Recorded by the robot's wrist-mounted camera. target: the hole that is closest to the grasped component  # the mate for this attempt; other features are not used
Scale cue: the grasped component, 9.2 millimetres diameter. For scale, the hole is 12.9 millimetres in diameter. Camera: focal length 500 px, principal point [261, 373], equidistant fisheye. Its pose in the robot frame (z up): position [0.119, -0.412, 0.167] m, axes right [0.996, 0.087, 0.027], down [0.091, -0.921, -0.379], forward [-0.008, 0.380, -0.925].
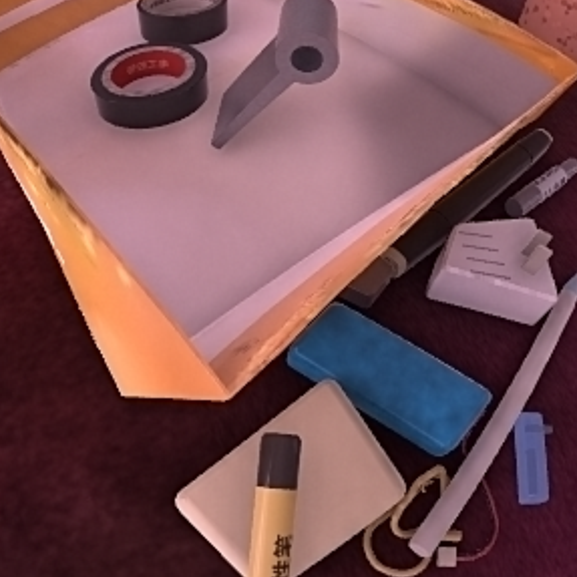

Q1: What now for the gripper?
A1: Tilt the grasped component's back end 12.7° toward the camera, pivoting on its leading end. Then push it straight in.
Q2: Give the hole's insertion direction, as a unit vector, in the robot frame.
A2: [0.00, 1.00, 0.00]
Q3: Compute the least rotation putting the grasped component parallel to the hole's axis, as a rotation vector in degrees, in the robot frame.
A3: [-13, 0, 0]
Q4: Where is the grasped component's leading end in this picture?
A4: [281, 434]
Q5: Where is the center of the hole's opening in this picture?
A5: [306, 59]
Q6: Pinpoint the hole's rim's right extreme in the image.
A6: [323, 60]
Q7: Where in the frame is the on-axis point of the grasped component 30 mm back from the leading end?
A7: [269, 566]
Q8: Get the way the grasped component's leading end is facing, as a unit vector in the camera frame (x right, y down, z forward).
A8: [0.09, -0.98, 0.17]
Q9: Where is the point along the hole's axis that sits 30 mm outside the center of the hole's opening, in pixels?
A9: [304, 102]
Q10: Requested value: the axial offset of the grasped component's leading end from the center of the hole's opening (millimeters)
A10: 147.5 mm
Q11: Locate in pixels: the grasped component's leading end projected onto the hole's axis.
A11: [282, 434]
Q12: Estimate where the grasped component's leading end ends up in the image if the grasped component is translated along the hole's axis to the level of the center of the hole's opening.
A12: [306, 58]
